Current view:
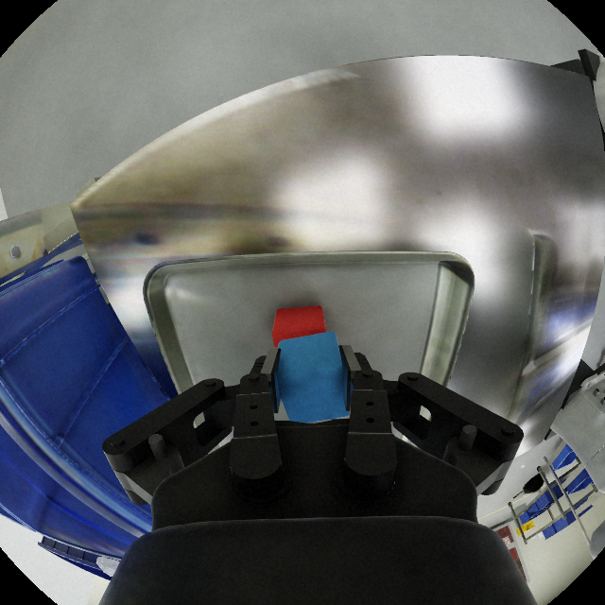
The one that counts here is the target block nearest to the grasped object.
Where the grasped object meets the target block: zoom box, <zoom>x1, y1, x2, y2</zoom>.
<zoom>250, 280, 410, 440</zoom>
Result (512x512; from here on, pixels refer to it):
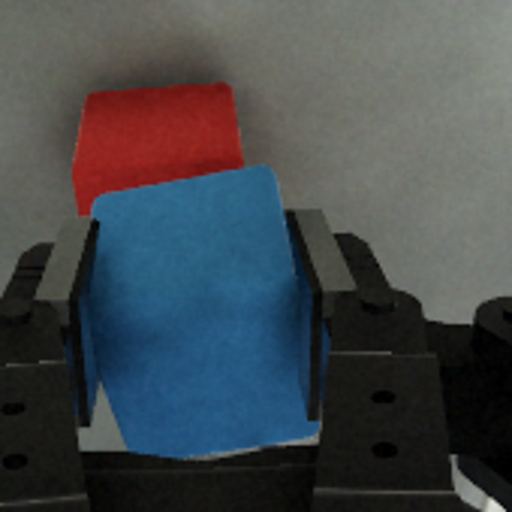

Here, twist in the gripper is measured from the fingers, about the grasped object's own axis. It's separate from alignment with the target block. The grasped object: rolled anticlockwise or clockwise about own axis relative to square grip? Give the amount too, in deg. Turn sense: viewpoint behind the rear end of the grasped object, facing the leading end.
anticlockwise, 10°

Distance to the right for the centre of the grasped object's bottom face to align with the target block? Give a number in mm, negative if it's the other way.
-7.5

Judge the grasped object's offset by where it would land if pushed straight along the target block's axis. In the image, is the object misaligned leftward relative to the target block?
No

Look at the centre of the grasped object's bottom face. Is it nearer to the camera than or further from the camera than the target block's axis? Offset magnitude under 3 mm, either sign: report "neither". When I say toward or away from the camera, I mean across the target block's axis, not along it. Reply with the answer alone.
nearer

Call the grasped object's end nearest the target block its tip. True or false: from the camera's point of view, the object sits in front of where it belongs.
True

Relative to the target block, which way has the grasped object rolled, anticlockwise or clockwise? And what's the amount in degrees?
anticlockwise, 8°

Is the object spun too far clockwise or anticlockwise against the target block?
anticlockwise

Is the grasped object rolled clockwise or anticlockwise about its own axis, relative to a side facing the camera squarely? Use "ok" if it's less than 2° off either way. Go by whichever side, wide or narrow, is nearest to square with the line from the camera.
anticlockwise

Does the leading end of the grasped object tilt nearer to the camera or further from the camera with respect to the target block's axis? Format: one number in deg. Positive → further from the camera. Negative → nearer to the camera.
1

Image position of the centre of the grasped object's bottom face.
[200, 256]

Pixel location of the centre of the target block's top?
[164, 242]

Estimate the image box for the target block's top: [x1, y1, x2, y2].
[71, 159, 248, 314]

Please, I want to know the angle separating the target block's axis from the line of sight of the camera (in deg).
37°

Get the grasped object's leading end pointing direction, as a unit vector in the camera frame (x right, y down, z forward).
[0.01, -0.41, 0.91]

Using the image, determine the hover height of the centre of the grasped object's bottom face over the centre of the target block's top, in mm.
16.0 mm

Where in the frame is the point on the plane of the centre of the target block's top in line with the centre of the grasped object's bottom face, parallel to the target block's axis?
[198, 209]

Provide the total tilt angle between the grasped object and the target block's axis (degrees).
1°
